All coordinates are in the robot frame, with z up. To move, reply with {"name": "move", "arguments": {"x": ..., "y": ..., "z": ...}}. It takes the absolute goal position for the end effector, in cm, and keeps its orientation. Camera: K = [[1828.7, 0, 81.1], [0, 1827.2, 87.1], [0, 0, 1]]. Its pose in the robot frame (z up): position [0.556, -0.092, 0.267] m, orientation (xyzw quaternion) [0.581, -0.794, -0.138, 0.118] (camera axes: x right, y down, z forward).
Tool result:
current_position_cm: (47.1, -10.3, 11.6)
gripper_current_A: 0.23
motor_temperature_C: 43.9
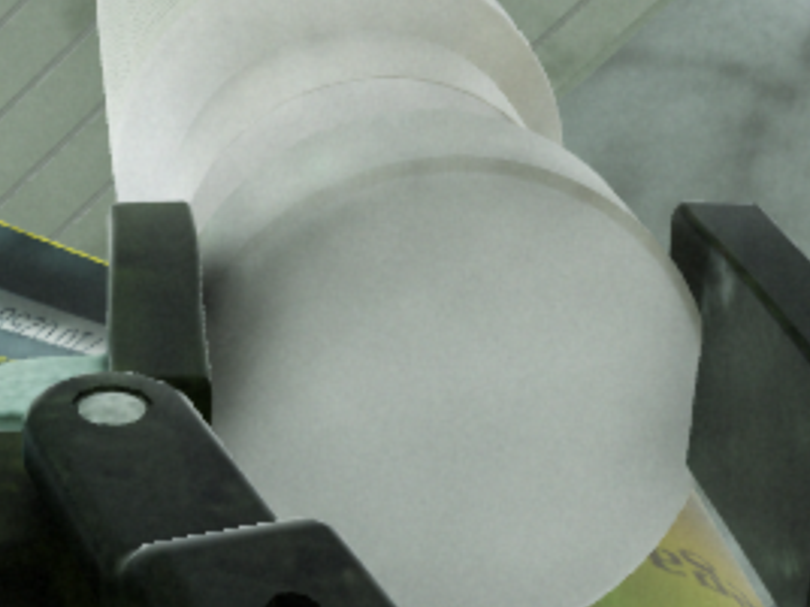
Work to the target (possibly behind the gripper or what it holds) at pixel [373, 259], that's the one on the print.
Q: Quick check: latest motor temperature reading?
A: 43.9 C
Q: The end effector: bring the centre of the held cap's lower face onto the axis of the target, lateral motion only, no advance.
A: {"name": "move", "arguments": {"x": 47.1, "y": -10.3, "z": 11.6}}
